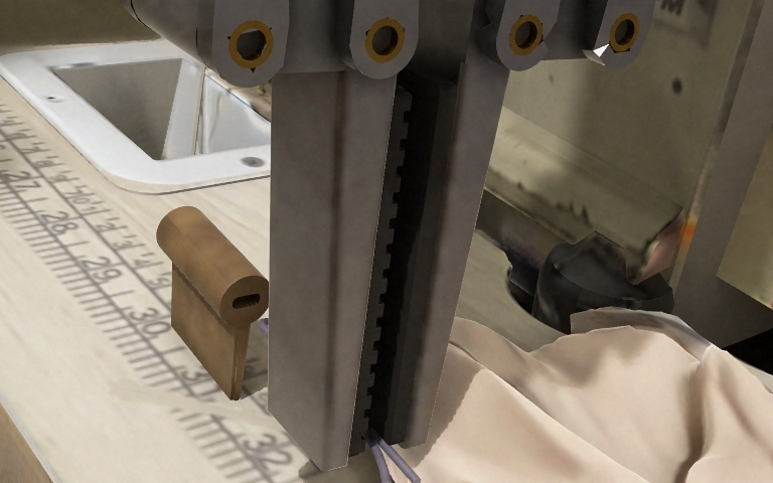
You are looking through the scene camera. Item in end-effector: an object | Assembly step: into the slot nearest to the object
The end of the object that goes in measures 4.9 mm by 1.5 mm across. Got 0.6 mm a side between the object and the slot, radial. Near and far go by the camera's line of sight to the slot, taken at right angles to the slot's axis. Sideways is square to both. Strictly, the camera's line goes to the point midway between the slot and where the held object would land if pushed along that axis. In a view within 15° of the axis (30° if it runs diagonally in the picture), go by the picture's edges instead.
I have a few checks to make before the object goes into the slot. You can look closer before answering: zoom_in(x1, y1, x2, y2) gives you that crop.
zoom_in(200, 250, 310, 360)
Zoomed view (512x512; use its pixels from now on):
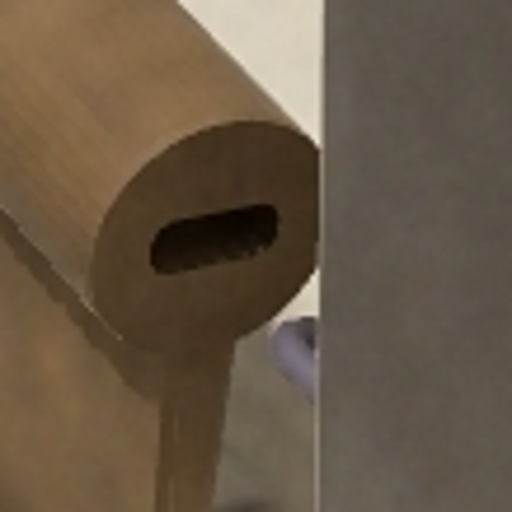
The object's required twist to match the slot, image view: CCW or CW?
CCW
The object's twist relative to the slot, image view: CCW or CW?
CW
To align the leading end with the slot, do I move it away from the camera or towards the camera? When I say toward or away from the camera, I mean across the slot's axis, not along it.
Towards
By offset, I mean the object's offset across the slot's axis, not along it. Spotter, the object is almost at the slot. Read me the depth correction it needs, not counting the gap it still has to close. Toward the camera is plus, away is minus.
+1.9 mm
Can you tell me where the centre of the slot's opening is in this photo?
(215, 239)
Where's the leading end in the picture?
(300, 324)
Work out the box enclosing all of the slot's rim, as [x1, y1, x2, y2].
[149, 203, 279, 274]
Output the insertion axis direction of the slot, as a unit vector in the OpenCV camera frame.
[-0.55, -0.46, 0.70]
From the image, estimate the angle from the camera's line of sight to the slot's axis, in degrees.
43°
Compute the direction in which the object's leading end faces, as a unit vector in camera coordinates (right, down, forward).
[-0.55, -0.47, 0.69]
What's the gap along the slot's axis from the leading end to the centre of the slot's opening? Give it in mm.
5.4 mm
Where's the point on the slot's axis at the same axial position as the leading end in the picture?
(274, 303)
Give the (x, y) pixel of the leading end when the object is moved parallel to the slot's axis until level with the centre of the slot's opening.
(240, 259)
